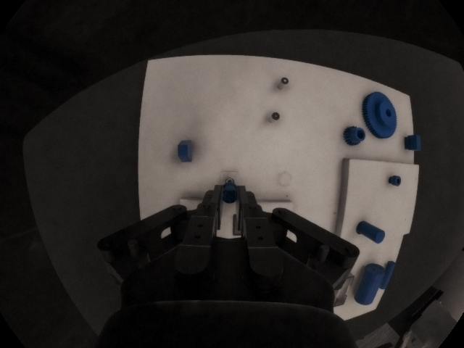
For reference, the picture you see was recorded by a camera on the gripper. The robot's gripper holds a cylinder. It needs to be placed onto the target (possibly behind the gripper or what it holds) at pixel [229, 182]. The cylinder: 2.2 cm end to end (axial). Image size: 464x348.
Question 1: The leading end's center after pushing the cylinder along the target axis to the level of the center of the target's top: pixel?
(229, 188)

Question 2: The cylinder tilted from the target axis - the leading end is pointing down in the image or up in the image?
up

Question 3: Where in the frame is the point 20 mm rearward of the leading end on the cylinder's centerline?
(229, 199)

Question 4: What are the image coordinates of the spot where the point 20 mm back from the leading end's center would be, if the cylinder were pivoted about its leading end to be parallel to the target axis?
(229, 193)

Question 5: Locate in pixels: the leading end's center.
(229, 189)

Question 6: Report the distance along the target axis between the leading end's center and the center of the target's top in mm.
Can't tell exactly from nearly end-on: roughly 0 to 13 mm. A look from the side would help.

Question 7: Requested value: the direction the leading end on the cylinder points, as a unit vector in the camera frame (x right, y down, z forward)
[0.00, -0.32, 0.95]

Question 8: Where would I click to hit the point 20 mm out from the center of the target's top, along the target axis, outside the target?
(229, 185)

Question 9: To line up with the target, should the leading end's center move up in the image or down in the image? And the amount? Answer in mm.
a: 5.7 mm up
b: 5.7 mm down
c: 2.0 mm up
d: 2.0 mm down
a

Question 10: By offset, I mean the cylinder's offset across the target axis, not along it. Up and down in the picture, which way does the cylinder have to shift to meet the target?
Up
